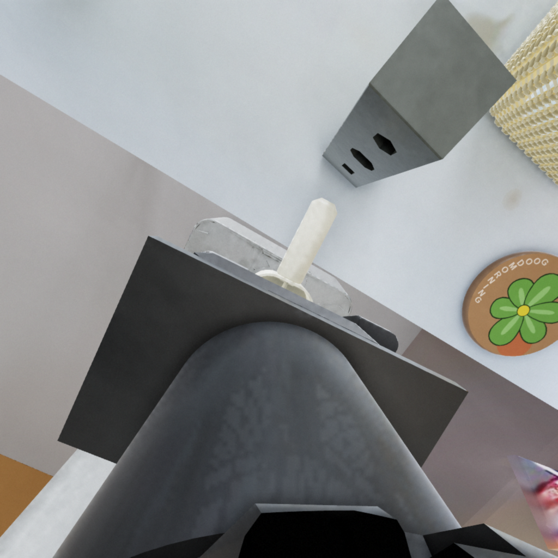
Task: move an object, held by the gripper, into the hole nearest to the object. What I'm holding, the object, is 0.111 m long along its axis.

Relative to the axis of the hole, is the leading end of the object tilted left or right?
Left
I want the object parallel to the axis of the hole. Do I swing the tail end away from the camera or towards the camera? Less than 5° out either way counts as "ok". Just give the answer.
Away
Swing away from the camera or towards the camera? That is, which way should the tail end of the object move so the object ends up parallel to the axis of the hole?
Away
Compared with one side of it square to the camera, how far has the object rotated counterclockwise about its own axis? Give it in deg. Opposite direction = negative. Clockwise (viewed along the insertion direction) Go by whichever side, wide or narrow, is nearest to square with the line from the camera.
-8
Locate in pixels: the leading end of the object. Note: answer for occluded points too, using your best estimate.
(327, 201)
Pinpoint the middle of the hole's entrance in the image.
(362, 159)
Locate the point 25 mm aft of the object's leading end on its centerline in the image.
(308, 238)
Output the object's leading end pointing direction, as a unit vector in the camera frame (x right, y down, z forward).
[0.45, -0.89, -0.10]
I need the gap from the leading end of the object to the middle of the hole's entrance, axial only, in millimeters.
30.7
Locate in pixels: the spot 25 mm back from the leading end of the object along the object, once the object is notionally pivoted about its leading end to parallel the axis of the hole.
(300, 233)
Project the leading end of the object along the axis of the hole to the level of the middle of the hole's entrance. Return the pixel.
(363, 160)
